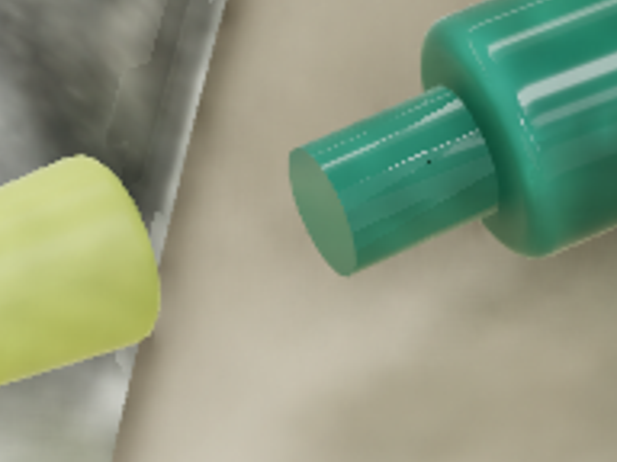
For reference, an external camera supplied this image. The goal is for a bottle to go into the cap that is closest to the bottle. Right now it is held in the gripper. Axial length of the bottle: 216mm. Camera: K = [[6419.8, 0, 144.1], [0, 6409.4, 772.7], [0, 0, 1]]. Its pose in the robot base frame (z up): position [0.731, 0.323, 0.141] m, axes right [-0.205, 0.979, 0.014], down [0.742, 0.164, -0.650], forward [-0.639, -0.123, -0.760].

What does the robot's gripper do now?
Swing the bottle's tail end 3 degrees toward the bottom of the picture and 5 degrees to the far side, pivoting on its leading end. Shift the bottle 2 mm toward the top of the picture and 3 mm to the near side. Then guide it straight in.

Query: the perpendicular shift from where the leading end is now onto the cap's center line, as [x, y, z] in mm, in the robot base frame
[0.3, 0.3, 4.1]

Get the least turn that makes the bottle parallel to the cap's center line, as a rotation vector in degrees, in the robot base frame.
[-5, -4, 1]

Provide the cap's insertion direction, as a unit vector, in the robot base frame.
[0.65, -0.76, 0.02]
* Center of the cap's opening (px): (118, 244)
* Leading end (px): (321, 212)
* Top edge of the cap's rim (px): (90, 168)
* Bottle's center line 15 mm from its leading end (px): (532, 121)
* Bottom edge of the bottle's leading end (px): (348, 277)
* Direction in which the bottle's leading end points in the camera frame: [-0.88, 0.40, -0.24]
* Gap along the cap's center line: 15 mm
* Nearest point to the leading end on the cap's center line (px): (328, 168)
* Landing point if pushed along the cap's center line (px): (113, 289)
